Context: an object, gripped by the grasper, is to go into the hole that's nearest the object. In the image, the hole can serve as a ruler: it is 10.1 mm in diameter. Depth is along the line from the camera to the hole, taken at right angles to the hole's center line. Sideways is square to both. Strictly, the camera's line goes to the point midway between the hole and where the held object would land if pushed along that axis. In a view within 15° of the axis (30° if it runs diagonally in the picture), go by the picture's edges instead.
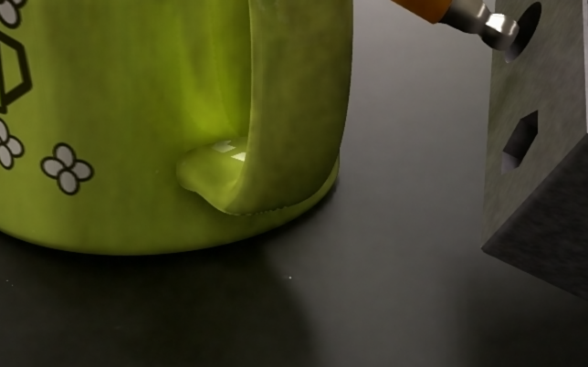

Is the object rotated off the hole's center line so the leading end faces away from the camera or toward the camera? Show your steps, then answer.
If it were straight, the object would be seen about 73° from end-on
It's seen about 78° from end-on
Its rear end leans 78 - 73 = 5° away from the camera, so its leading end points toward the camera
Answer: toward

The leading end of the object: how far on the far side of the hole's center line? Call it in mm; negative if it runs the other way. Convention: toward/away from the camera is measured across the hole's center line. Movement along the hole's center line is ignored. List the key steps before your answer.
Leading end at (512, 39), hole at (522, 32)
Gap along the axis ≈ 2.5 mm
Pushed straight in, it lands at (526, 46)
Its miss has a component of 10.1 px toward the camera
Scale that way ≈ 2.05 px/mm
Offset = 10.1 / 2.05 = 4.9 mm
Answer: -4.9

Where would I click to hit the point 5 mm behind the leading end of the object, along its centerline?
(483, 22)

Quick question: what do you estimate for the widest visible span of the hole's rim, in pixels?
69 px

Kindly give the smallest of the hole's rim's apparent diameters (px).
20 px

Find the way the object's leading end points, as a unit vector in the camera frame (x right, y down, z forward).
[0.87, 0.44, 0.20]

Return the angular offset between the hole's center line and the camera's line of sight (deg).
72°

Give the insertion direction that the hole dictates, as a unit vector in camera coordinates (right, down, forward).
[0.88, 0.39, 0.28]

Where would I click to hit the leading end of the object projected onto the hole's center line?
(509, 24)

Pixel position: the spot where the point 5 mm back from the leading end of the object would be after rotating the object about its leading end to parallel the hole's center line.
(483, 23)
